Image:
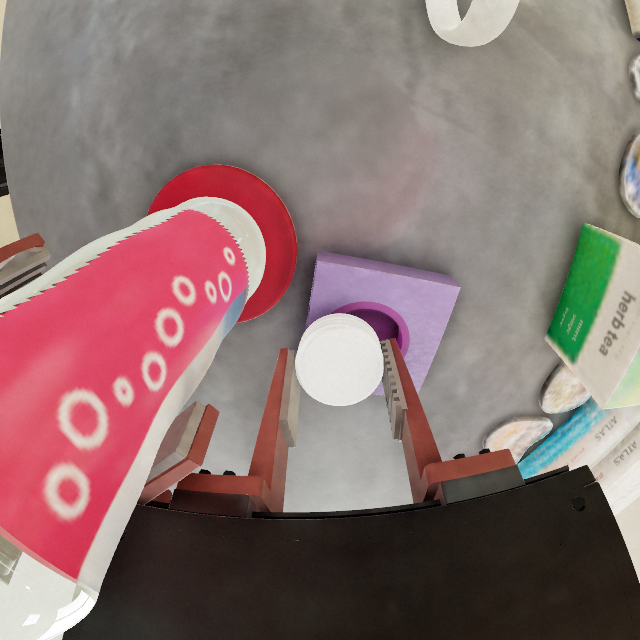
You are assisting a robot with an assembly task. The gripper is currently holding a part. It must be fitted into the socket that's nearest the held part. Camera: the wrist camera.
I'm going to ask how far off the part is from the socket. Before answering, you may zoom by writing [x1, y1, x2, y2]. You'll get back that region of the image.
[230, 190, 470, 430]
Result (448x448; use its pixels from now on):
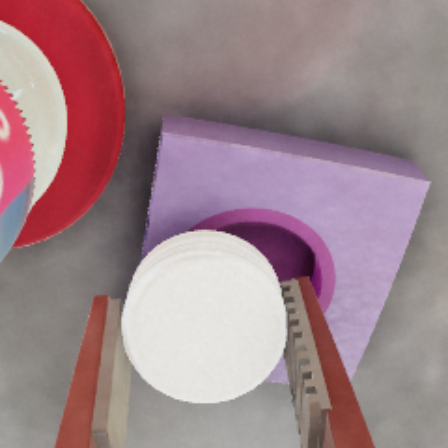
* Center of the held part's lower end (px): (205, 303)
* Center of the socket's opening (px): (248, 288)
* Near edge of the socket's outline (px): (244, 221)
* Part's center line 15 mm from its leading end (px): (204, 327)
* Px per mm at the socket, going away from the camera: 2.9
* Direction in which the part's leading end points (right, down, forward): [0.07, -0.29, 0.96]
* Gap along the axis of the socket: 0.012 m
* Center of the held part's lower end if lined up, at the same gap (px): (251, 313)
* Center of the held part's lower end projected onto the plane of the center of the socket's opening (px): (204, 278)
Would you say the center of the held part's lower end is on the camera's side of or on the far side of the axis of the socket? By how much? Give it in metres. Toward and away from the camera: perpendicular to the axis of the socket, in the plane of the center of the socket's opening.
Camera's side, 0.005 m
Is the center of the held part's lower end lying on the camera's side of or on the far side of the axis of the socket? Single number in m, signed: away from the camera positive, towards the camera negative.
-0.005
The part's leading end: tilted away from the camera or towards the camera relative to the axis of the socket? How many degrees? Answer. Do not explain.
Away, 13 deg
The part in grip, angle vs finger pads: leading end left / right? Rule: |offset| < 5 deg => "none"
none
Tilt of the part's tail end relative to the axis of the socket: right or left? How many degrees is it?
0 deg
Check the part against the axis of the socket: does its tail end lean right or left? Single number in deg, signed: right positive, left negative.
0
